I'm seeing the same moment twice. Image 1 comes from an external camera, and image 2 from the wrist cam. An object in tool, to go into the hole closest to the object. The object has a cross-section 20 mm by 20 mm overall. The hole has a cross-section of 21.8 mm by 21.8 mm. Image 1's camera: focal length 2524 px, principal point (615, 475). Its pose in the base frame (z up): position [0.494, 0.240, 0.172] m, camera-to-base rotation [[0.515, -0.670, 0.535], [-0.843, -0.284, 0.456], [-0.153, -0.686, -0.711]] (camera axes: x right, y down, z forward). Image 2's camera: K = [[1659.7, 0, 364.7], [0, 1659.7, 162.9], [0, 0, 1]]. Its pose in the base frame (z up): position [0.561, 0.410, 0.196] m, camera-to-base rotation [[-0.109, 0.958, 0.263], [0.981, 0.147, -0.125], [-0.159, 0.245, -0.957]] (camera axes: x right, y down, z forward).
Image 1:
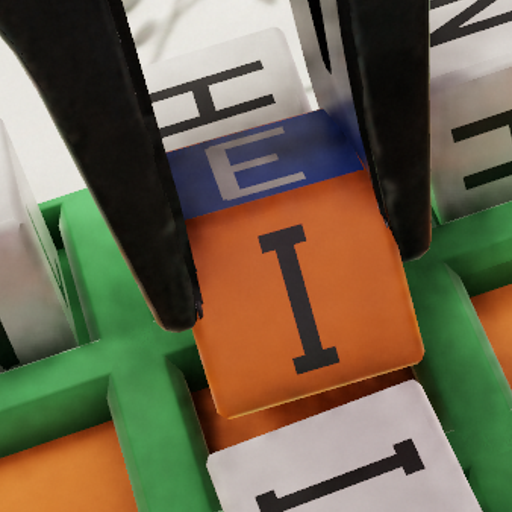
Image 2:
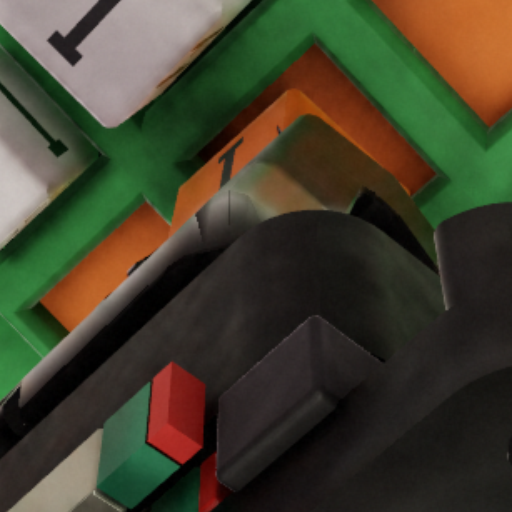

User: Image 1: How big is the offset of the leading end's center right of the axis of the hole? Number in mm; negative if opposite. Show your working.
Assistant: Leading end at (308, 352), hole at (304, 390)
Gap along the axis ≈ 4.3 mm
Pushed straight in, it lands at (319, 383)
Its miss has a component of 15.8 px right
Scale that way ≈ 10.34 px/mm
Offset = 15.8 / 10.34 = 1.5 mm
=> 1.5
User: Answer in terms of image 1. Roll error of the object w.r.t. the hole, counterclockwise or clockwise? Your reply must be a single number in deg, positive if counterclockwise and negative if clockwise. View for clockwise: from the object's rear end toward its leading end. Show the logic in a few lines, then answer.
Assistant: Across its leading end, its midline runs from (208, 381) to (408, 322)
Matched to the hole, that would run from (208, 382) to (408, 322)
So it's rolled about 0°
=> 0
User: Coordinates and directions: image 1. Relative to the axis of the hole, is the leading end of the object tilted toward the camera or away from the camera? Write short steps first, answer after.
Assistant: Leading end at (308, 352)
20 mm back along its center line: (255, 162)
If it were straight, that would be at (256, 192)
The difference has a component of 35.2 px away from the camera
At about 6.65 px/mm, that's 35.2 / 6.65 = 5.3 mm
Its rear end leans asin(5.3 / 20) = 15° that way, so its leading end points toward the camera
=> toward
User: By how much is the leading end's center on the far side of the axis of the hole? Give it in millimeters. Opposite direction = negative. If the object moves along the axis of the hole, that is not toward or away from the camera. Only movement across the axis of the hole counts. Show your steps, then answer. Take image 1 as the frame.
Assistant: Image 1: leading end at (308, 352), hole at (304, 390)
Image 2: leading end at (294, 190), hole at (309, 171)
Let g be the gap along the axis, d the offset away from image 1's camera, and s the offset to the right in image 1
s ≈ 1.5 mm
In image 1 it looks 3.4 mm out along the axis: 0.75 g + 0.66 d = 3.4
In image 2 it looks 0.0 mm across the axis (right is positive): 0.98 d - 0.19 s = 0.0
Solving: g = 4.3 mm, d = 0.3 mm
=> 0.3
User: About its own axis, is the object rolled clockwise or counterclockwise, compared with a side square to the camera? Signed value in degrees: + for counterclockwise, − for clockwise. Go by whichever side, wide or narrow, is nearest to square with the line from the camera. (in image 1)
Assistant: 2
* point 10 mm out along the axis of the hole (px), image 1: (279, 315)
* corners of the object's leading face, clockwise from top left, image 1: (195, 340), (389, 283), (429, 365), (221, 426)
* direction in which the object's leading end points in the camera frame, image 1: [0.19, 0.85, 0.50]
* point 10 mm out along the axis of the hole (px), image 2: (292, 193)
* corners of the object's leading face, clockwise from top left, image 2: (174, 189), (294, 81), (415, 192), (295, 293)
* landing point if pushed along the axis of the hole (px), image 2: (301, 181)
